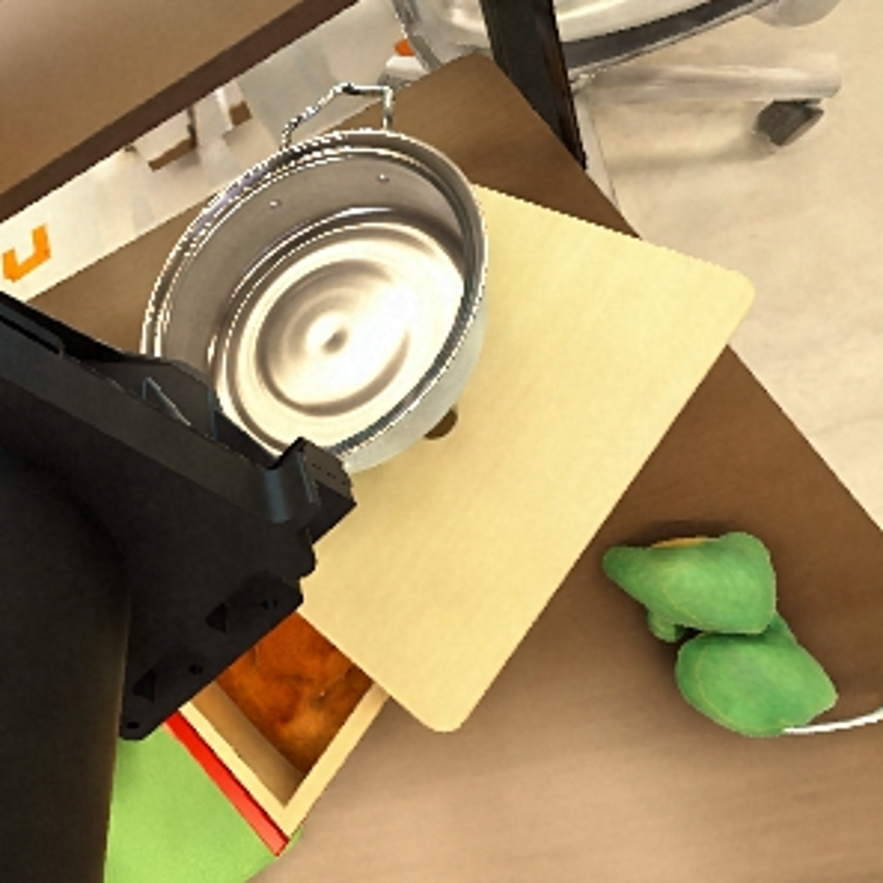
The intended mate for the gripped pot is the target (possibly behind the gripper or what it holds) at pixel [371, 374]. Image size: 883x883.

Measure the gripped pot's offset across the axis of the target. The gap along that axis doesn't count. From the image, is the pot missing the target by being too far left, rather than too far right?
Yes
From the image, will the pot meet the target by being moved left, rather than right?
No
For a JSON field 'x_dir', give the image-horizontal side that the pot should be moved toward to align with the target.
right
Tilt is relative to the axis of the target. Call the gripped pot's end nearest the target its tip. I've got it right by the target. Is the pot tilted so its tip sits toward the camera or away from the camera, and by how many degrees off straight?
Tip toward the camera, 10°
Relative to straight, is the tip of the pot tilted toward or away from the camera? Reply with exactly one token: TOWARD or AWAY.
TOWARD
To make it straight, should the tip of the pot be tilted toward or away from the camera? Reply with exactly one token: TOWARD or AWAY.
AWAY
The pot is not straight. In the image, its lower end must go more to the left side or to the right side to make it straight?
left
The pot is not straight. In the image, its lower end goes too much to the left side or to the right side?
right
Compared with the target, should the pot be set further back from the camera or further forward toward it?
Further forward
